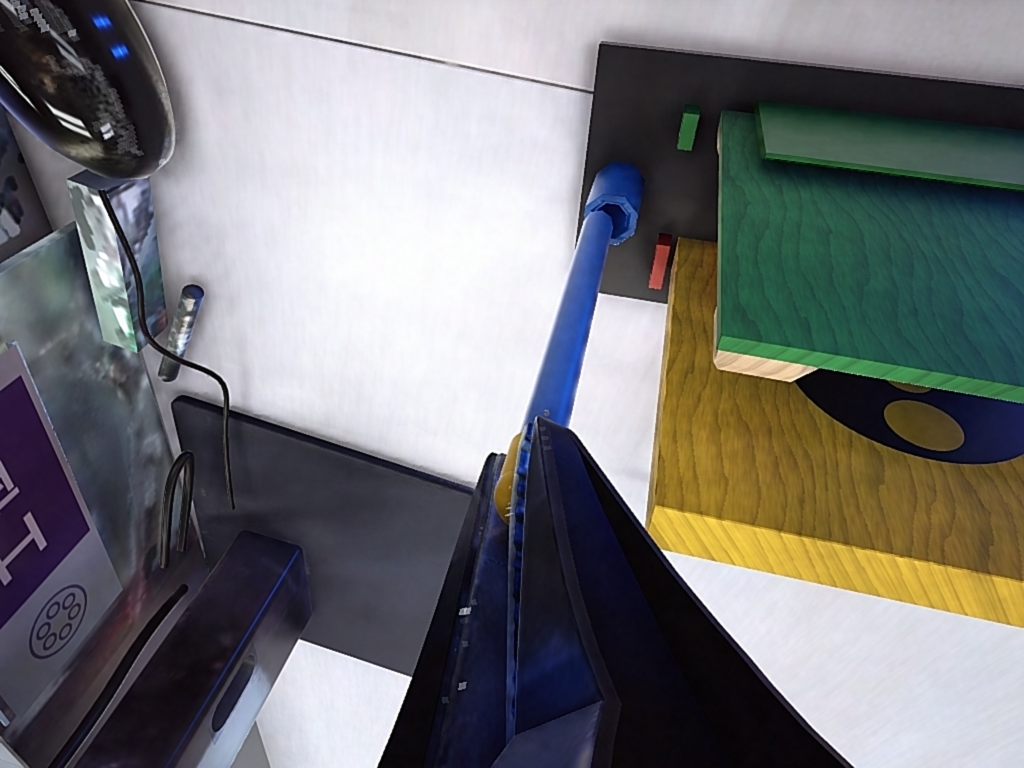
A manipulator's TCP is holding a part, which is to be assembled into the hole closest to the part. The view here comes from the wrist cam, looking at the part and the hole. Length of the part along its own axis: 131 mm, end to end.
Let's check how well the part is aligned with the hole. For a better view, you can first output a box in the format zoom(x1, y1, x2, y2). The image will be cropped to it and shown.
zoom(540, 150, 680, 290)
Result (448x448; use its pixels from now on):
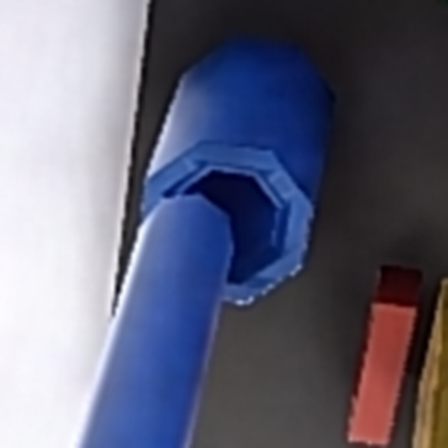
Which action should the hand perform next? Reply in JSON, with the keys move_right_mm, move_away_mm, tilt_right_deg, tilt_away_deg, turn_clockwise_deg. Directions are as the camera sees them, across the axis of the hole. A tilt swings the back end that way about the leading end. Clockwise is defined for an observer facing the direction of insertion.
{"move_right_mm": 3.4, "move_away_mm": 3.1, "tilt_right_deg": -1, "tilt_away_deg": 1, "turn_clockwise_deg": 0}
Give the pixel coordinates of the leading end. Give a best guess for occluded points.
[190, 225]
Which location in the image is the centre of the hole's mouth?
[224, 224]
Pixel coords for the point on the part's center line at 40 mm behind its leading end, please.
[141, 411]
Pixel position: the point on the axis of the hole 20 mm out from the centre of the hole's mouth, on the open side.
[200, 309]
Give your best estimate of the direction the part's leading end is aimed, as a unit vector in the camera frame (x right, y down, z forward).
[0.21, -0.61, 0.77]
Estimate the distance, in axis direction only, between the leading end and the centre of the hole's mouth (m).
0.0089 m
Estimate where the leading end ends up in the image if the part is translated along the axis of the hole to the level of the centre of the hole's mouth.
[201, 189]
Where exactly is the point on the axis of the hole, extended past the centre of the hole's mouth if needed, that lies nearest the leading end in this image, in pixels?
[213, 260]
